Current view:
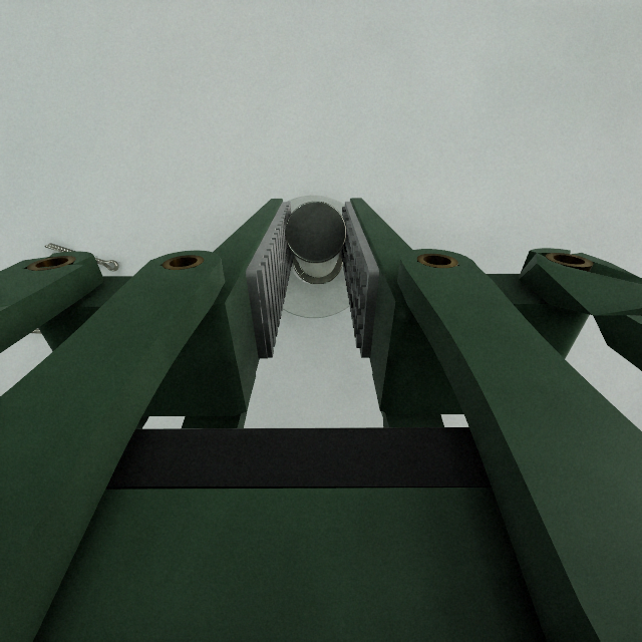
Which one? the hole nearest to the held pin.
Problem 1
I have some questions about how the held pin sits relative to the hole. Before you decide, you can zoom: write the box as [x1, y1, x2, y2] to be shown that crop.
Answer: [240, 200, 350, 310]
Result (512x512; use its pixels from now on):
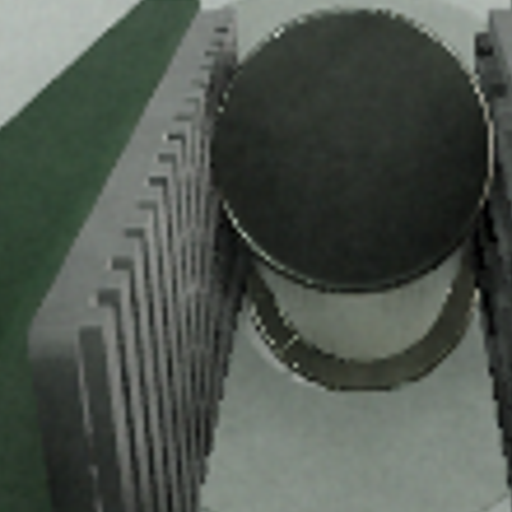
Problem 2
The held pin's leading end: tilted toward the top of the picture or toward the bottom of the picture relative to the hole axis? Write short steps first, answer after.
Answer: Leading end at [362, 277]
50 mm back along its center line: [356, 193]
If it were straight, that would be at [365, 281]
The difference has a component of 88.0 px toward the top of the picture
At about 12.96 px/mm, that's 88.0 / 12.96 = 6.8 mm
Its back end leans asin(6.8 / 50) = 8° that way, so its leading end points toward the bottom of the picture
Answer: Down
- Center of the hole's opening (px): [344, 276]
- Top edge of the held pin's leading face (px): [362, 158]
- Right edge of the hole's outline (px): [458, 276]
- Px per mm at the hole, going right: 7.8
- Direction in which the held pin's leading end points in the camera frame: [0.00, -0.07, 1.00]
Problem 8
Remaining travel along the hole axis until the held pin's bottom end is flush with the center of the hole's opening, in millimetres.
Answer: Hard to tell from nearly end-on: probably 6 to 25 mm. A look from the side would help.
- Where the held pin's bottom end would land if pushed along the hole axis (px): [361, 276]
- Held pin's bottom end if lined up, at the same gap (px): [343, 277]
